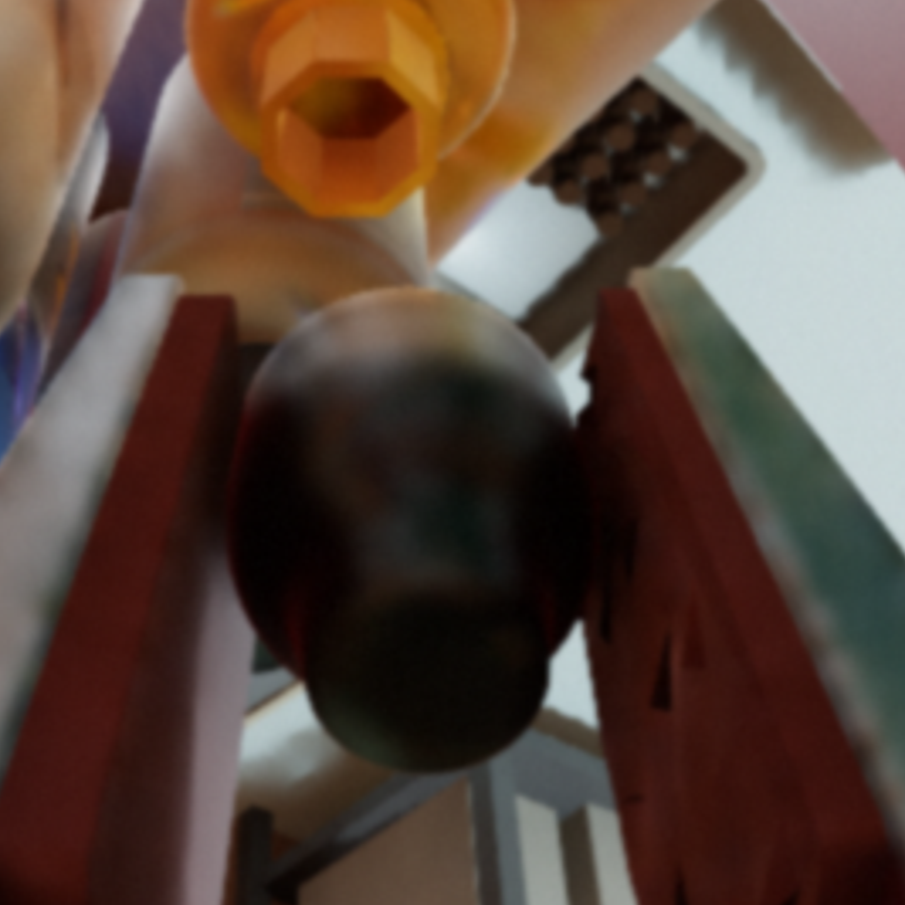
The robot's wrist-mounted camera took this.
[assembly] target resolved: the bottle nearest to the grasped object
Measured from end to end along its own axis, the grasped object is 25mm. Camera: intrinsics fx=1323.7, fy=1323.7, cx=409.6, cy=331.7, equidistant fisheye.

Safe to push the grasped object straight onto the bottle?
No. Swing the grasped object's back end 17.5° further from the camera, pivoting on its leading end. Shift the grasped object 3.2 mm to the left and 1.4 mm nearer to the camera. Then slide it straight on.
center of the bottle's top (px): (349, 141)
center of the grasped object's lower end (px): (405, 443)
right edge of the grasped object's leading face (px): (570, 438)
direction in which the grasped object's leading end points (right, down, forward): [-0.03, -0.32, 0.95]
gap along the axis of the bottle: 34.5 mm
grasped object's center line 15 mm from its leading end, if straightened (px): (416, 640)
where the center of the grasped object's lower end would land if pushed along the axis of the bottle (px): (390, 156)
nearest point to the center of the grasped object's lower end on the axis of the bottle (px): (349, 426)
